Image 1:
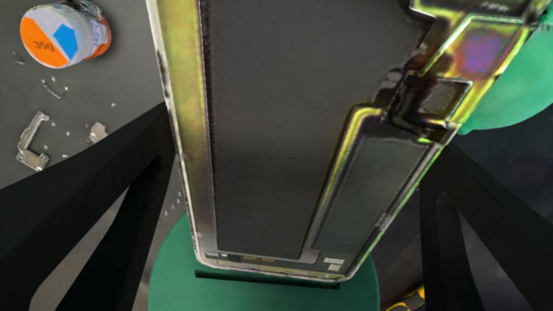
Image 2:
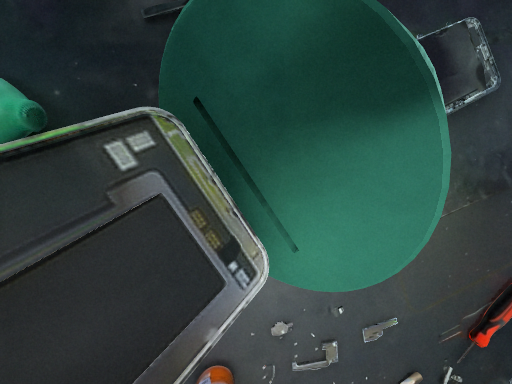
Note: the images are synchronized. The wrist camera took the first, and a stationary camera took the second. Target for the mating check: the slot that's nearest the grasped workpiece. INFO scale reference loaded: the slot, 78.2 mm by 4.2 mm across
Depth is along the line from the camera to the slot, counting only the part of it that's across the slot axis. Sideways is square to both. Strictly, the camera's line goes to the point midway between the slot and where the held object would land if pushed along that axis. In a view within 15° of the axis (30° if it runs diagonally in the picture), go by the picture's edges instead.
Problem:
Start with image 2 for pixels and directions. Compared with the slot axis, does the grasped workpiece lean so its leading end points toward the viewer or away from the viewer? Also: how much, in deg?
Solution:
7 degrees toward
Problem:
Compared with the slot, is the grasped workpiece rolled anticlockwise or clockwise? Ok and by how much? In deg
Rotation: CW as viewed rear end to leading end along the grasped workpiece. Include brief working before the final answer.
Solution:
Across its leading end, its midline runs from (182, 120) to (268, 253)
Matched to the slot, that would run from (181, 122) to (270, 253)
So it's rolled about 2° clockwise
=> 2 degrees clockwise
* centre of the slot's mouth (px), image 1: (268, 279)
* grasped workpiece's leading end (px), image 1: (271, 273)
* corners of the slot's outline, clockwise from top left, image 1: (194, 269), (339, 281), (339, 289), (193, 277)
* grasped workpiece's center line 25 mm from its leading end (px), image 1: (277, 252)
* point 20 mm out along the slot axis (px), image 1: (271, 269)
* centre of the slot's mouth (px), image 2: (247, 178)
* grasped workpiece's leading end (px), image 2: (227, 189)
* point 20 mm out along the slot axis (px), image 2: (212, 201)
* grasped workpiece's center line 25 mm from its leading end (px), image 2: (168, 228)
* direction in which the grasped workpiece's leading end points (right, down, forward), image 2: [0.66, -0.49, 0.57]
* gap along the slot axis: 11.3 mm
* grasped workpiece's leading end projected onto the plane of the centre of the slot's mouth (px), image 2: (245, 177)
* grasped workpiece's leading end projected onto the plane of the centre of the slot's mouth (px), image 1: (269, 278)
